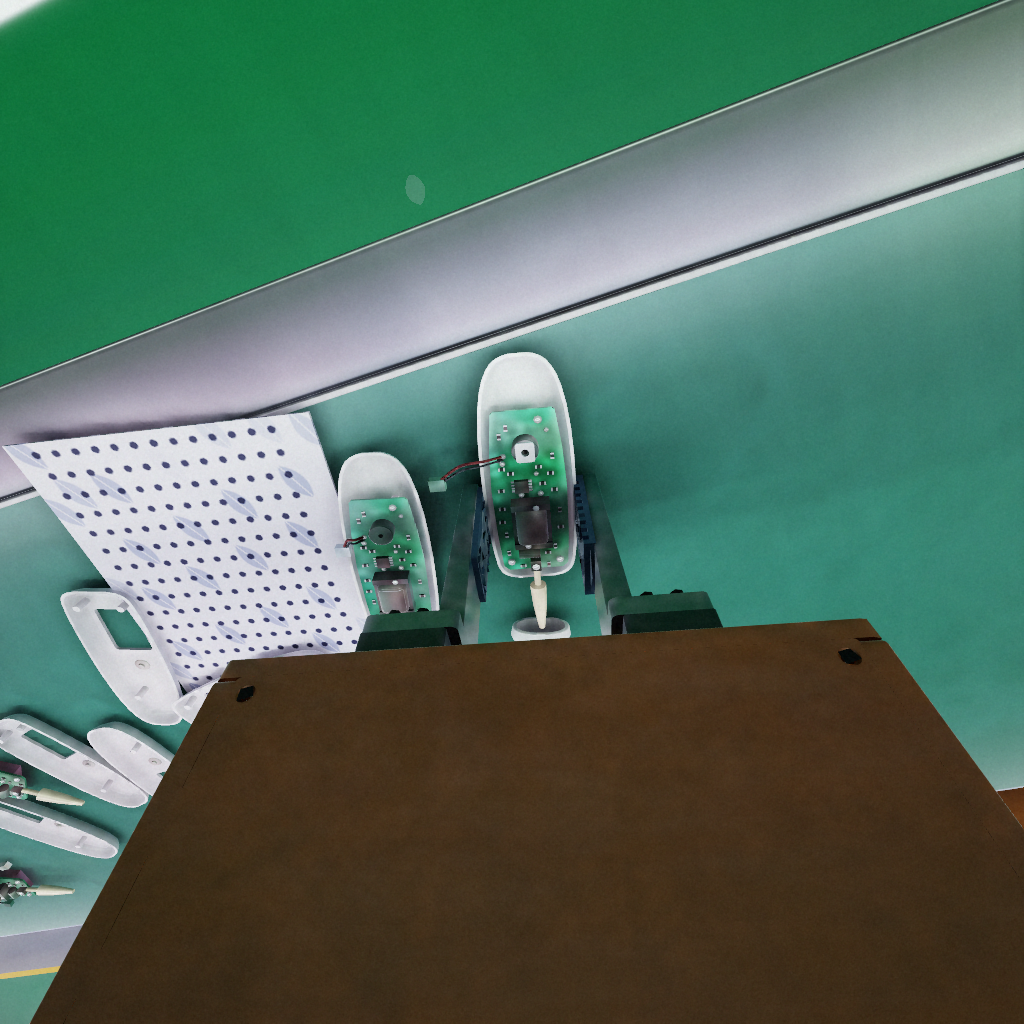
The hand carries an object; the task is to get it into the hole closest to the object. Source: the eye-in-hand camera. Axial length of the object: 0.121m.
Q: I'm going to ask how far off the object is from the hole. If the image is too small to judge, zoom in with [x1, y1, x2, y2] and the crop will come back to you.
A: [500, 560, 610, 670]
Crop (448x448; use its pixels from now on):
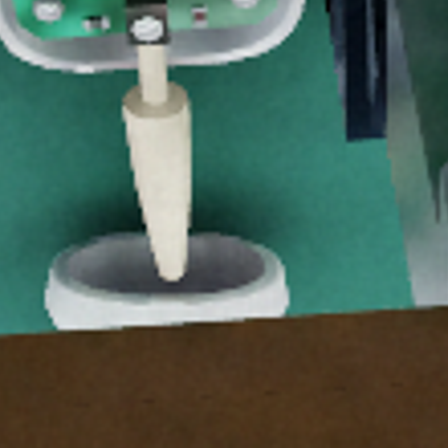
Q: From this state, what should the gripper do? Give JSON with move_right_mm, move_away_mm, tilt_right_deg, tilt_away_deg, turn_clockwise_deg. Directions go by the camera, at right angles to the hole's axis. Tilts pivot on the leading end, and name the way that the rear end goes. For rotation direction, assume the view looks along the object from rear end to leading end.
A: {"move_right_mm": -0.6, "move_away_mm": 1.6, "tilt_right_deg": 5, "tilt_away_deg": 1, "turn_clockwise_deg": 0}
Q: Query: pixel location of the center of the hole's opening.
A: (166, 265)
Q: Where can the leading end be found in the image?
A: (171, 271)
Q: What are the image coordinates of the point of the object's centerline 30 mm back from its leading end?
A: (151, 58)
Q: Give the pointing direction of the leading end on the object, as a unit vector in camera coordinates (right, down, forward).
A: [0.10, 0.85, 0.52]
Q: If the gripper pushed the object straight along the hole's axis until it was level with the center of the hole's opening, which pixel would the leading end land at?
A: (171, 276)
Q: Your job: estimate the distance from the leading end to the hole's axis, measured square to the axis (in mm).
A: 1.7 mm
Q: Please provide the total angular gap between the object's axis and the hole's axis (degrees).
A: 5°
